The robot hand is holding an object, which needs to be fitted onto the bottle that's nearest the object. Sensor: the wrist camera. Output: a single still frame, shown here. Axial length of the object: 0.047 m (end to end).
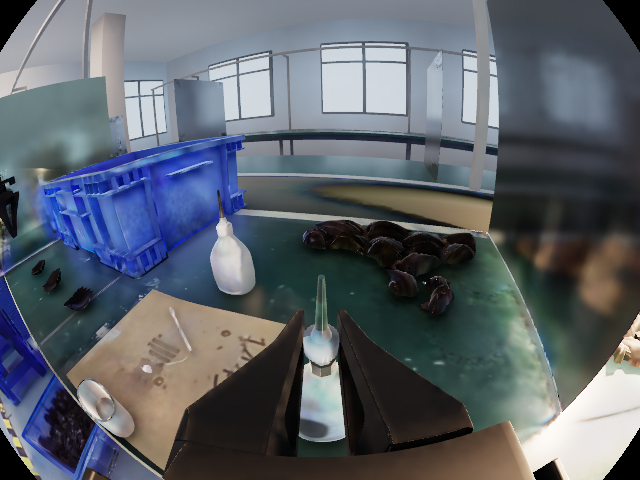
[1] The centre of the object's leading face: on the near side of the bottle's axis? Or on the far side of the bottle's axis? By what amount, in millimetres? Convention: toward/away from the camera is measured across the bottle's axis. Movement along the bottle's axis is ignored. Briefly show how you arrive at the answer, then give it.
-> Lower end at x=321, y=348, bottle at x=322, y=357
Gap along the axis ≈ 3.1 mm
Pushed straight on, it lands at x=321, y=352
Its miss has a component of 5.4 px to the far side
Scale that way ≈ 1.67 px/mm
Offset = 5.4 / 1.67 = 3.2 mm
=> 3.2 mm to the far side
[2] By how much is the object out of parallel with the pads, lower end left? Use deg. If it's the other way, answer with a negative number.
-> -1
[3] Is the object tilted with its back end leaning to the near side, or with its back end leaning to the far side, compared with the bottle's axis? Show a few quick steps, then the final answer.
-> Lower end at x=321, y=348
30 mm back along its center line: x=321, y=308
If it were straight, that would be at x=319, y=299
The difference has a component of 8.2 px to the near side
At about 1.74 px/mm, that's 8.2 / 1.74 = 4.7 mm
Its back end leans asin(4.7 / 30) = 9° that way, so its lower end points to the far side
=> Near side
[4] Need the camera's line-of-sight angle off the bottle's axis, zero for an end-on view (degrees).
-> 36
